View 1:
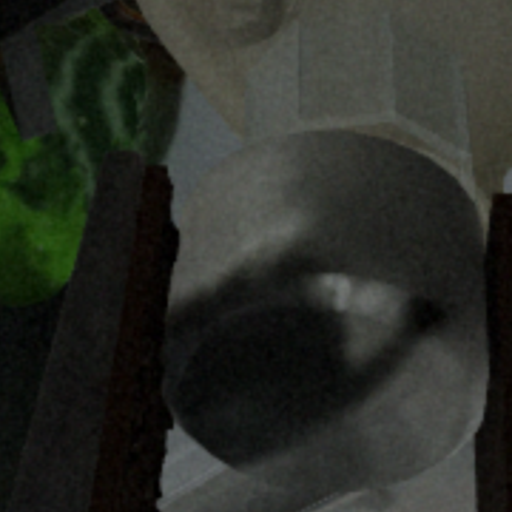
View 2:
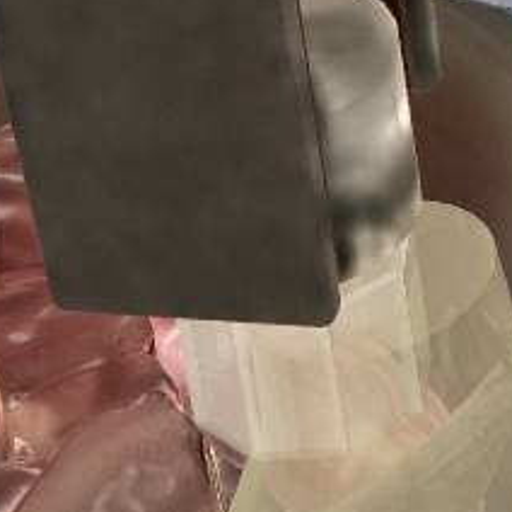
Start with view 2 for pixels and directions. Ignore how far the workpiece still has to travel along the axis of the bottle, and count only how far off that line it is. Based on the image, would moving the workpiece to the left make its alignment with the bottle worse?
Yes
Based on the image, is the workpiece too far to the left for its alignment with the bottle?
Yes
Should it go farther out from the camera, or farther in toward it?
Farther out from the camera, 2.6 mm.
